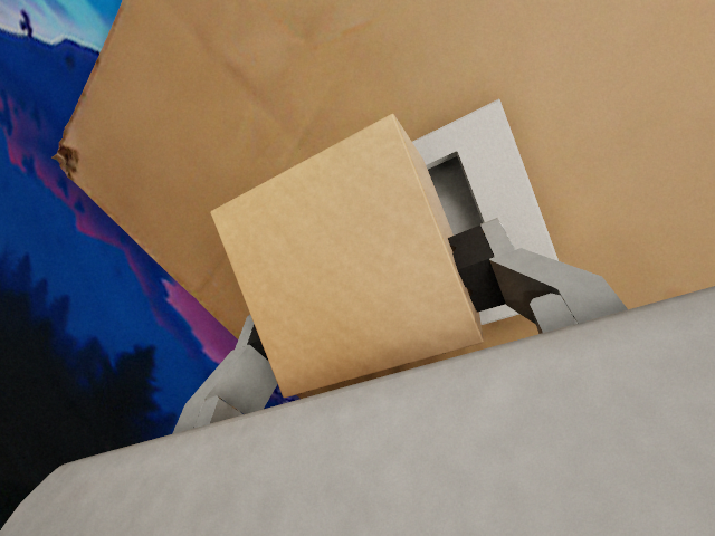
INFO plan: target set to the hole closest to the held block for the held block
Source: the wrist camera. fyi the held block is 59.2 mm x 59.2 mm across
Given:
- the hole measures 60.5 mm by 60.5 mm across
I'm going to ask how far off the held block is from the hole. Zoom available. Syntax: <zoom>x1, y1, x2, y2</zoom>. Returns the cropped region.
<zoom>300, 50, 650, 400</zoom>
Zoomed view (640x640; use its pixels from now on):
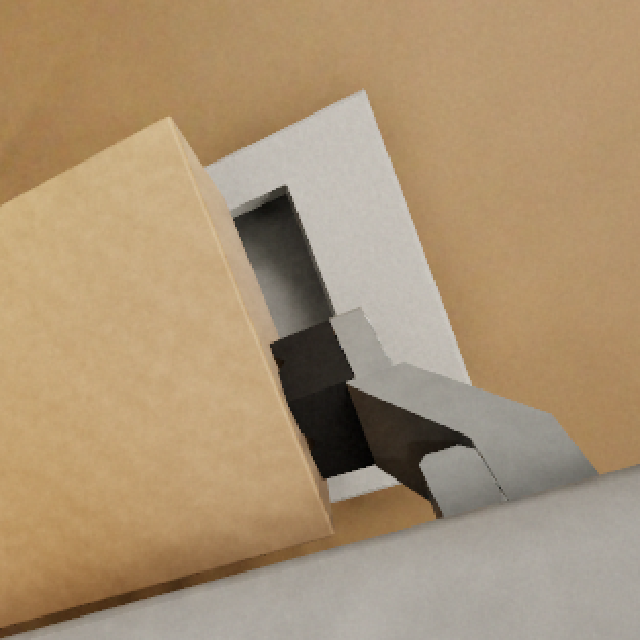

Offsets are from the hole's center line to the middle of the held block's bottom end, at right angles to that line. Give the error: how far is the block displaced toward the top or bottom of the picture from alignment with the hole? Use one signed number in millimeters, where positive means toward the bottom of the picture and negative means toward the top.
+3.0 mm

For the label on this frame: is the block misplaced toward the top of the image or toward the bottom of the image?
Bottom

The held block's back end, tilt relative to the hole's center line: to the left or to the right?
Left

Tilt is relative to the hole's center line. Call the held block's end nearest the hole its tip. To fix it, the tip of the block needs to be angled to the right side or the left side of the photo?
It needs to be angled to the left side.

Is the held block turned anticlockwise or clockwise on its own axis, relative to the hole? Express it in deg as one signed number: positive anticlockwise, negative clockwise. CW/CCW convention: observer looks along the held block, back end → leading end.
0

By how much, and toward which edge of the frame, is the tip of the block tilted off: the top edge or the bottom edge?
5° toward the bottom edge

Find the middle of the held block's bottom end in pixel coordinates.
(152, 372)

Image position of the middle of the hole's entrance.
(212, 352)

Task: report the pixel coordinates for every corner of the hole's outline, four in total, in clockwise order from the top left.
(61, 287), (286, 183), (378, 423), (149, 497)

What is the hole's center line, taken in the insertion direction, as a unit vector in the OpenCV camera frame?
[0.27, -0.20, 0.94]

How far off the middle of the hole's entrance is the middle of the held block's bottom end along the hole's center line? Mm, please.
Hard to tell from nearly end-on: roughly 1 to 18 mm. A look from the side would settle it.

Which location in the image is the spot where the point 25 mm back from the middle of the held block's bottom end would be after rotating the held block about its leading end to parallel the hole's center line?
(127, 392)

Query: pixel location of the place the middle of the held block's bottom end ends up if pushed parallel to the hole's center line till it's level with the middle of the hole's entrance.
(163, 362)
